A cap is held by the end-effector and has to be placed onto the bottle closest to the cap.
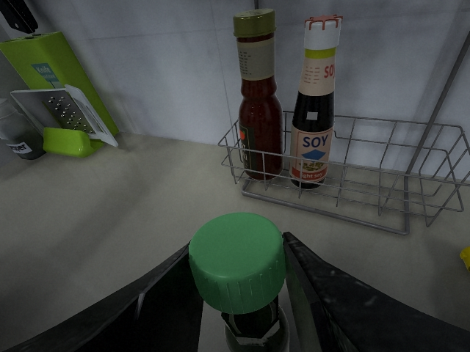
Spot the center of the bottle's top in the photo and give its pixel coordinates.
(250, 304)
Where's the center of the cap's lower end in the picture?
(240, 271)
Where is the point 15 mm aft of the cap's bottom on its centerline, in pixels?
(235, 244)
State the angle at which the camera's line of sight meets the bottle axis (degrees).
19°
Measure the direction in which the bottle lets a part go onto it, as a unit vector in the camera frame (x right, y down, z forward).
[0.14, 0.73, 0.66]
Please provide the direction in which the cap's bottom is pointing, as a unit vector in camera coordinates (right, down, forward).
[0.13, 0.89, 0.44]
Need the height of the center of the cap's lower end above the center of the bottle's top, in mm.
37 mm
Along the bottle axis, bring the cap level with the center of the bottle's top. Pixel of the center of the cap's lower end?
(249, 304)
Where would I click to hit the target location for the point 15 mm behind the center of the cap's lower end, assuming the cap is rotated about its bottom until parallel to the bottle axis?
(235, 253)
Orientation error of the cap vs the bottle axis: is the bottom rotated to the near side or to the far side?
Near side
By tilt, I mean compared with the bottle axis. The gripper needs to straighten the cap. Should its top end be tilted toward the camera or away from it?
toward
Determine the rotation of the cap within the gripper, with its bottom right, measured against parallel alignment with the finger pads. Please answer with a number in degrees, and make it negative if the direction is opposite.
-1
